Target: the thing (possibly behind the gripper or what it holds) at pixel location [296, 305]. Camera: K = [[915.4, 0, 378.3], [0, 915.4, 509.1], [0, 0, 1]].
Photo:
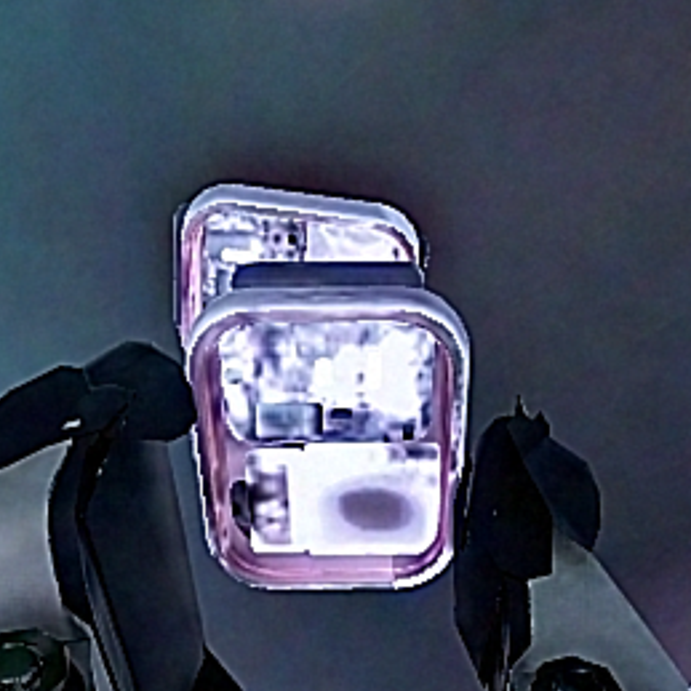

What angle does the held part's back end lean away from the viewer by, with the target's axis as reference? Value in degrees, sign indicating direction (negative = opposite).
-5
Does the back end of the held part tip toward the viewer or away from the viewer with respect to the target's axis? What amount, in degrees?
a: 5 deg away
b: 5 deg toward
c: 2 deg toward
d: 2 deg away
b
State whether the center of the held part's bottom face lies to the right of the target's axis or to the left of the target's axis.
Right
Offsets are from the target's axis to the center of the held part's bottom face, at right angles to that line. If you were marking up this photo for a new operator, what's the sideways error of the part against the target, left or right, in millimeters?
Right, 7.6 mm
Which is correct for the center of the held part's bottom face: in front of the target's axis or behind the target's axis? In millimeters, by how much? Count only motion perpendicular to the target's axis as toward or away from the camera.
In front, 4.4 mm
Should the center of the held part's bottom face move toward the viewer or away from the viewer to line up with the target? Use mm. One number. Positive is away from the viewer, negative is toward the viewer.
4.4
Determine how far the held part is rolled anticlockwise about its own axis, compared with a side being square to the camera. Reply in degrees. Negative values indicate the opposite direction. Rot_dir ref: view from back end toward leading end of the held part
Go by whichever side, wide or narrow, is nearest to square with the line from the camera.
5
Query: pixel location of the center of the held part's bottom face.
(332, 421)
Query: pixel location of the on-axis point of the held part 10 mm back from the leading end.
(330, 454)
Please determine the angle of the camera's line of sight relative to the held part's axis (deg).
27 deg
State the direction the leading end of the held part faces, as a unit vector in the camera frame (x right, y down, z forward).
[-0.02, -0.54, 0.84]
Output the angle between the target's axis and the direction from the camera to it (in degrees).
25 deg
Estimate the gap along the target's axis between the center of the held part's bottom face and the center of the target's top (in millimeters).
48.1 mm
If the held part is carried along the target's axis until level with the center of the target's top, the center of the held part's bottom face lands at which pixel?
(337, 288)
